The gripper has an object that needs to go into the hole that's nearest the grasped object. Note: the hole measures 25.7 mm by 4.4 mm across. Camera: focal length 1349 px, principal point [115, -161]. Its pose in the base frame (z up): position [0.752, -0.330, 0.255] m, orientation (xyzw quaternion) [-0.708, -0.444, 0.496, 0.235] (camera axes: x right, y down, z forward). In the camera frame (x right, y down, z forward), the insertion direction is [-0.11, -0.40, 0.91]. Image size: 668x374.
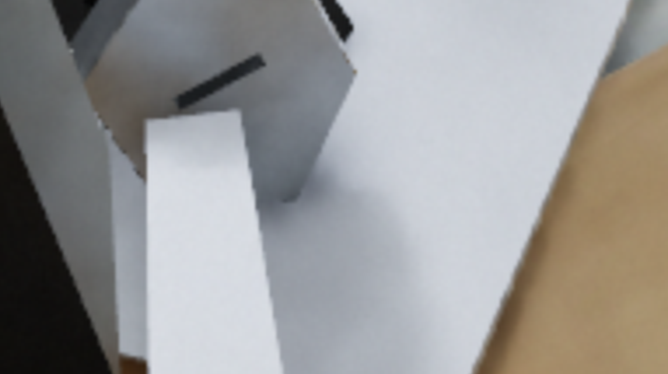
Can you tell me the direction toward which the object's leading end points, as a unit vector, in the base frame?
[-0.98, 0.03, -0.20]
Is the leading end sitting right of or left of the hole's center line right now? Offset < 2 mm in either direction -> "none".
left
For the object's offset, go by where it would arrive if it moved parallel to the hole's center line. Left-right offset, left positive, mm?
9 mm
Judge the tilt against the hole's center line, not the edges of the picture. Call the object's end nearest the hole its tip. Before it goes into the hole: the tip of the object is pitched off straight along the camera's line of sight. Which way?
Away from the lens
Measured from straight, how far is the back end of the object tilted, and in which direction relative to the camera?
10.6°, toward the camera
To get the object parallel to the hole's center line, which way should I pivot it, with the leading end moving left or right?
left
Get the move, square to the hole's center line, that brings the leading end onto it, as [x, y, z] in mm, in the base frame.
[0.0, 8.6, -2.9]
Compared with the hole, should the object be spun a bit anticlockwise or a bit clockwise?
anticlockwise
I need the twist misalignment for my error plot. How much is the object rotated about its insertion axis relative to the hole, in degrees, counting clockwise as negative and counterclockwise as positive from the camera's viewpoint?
-21.8°
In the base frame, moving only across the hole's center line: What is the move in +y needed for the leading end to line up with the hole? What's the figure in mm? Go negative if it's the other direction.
9
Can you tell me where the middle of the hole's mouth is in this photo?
[219, 82]
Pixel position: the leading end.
[193, 119]
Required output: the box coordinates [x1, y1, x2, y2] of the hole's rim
[172, 52, 266, 110]
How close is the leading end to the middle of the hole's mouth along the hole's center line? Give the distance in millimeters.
13 mm
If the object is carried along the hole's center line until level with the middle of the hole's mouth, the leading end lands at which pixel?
[184, 89]
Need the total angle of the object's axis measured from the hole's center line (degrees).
11.5
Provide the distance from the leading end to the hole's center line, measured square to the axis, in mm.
9
